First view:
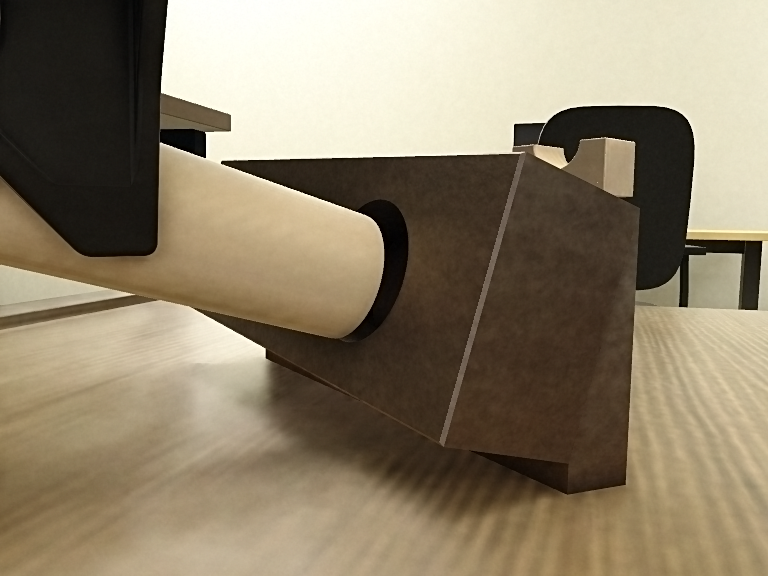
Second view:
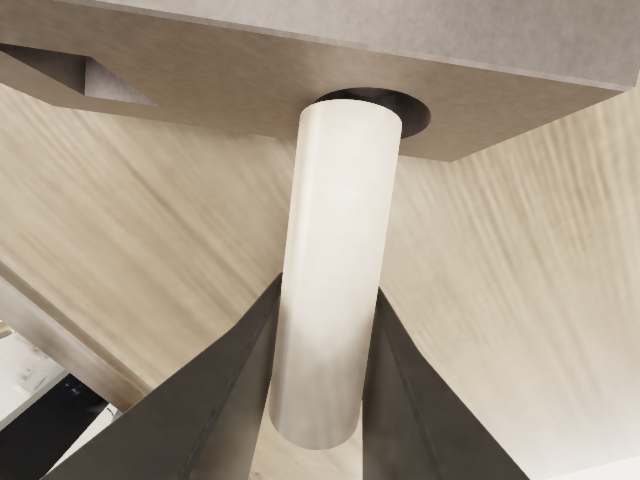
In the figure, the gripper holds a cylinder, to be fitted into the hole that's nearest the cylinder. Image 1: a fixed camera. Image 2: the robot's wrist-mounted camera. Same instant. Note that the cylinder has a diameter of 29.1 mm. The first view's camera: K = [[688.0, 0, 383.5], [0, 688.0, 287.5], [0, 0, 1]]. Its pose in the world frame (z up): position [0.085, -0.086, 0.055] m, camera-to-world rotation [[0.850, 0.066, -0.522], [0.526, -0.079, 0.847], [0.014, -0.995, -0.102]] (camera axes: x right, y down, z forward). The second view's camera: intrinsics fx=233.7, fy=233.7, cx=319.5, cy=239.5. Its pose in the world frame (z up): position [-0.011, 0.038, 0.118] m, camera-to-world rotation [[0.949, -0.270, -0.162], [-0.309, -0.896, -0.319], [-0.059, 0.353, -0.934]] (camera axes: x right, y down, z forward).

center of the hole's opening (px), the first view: (362, 270)
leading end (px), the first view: (346, 276)
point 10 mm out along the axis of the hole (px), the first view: (324, 258)
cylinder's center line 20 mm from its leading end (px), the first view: (268, 253)
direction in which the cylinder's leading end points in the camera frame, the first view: [0.79, 0.23, 0.56]
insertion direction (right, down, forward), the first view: [0.80, 0.23, 0.56]
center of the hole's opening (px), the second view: (367, 120)
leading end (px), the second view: (349, 125)
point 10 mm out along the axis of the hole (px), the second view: (362, 157)
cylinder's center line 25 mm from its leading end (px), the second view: (338, 210)
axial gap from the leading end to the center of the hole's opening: 0.9 mm
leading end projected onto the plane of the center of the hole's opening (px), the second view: (350, 121)
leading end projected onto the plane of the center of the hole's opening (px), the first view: (349, 277)
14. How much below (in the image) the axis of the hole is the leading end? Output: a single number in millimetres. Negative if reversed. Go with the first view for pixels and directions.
2.4
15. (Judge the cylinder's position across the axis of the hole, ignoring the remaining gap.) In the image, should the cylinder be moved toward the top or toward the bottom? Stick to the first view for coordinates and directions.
Top
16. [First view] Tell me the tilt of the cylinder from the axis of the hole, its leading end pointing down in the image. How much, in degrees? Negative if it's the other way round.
-0.1
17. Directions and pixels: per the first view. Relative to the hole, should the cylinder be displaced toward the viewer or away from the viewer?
Toward the viewer
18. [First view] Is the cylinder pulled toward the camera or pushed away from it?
pushed
